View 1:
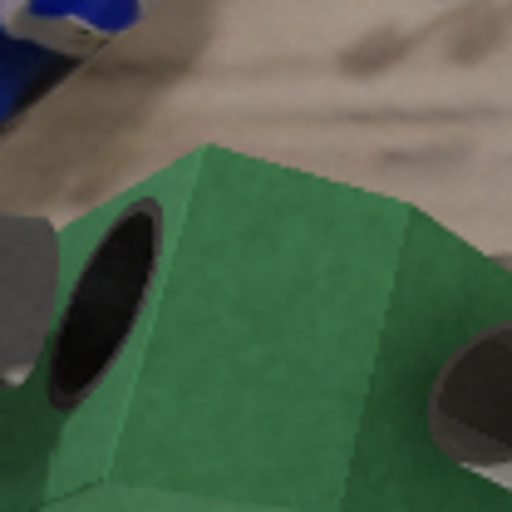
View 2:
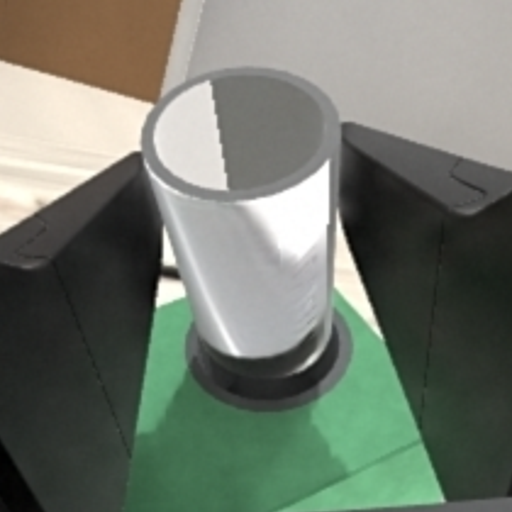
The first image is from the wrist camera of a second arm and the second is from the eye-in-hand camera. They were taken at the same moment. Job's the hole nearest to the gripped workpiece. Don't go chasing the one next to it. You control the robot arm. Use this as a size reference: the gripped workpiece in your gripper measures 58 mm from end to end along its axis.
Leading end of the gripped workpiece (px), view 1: (29, 301)
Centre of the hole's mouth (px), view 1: (104, 301)
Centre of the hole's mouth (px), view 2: (265, 340)
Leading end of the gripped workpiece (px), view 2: (262, 318)
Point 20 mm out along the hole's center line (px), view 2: (258, 284)
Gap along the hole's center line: 11.4 mm
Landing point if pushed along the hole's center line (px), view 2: (266, 349)
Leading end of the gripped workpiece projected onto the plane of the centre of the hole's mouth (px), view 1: (98, 316)
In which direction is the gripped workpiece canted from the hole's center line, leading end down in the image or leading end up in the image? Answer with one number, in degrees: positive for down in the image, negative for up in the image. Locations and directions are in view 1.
-11
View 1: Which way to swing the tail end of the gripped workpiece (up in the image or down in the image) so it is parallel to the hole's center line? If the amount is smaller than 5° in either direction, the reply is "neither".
Up
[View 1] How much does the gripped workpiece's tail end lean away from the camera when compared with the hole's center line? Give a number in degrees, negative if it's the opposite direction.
0
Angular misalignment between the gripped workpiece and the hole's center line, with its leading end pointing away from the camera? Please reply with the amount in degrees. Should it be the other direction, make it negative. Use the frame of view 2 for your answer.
+11
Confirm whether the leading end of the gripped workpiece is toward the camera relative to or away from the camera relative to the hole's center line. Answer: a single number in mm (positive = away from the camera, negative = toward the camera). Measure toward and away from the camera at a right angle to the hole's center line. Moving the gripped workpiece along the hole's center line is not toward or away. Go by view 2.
-3.0
